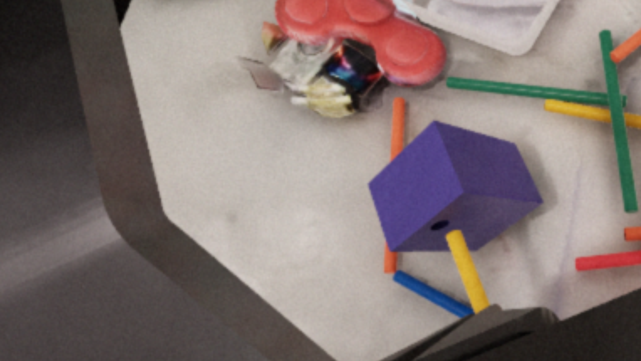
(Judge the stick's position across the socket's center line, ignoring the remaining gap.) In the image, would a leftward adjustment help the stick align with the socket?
Yes
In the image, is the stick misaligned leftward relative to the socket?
No
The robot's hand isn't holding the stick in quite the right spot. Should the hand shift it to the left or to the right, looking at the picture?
It should shift it to the left.
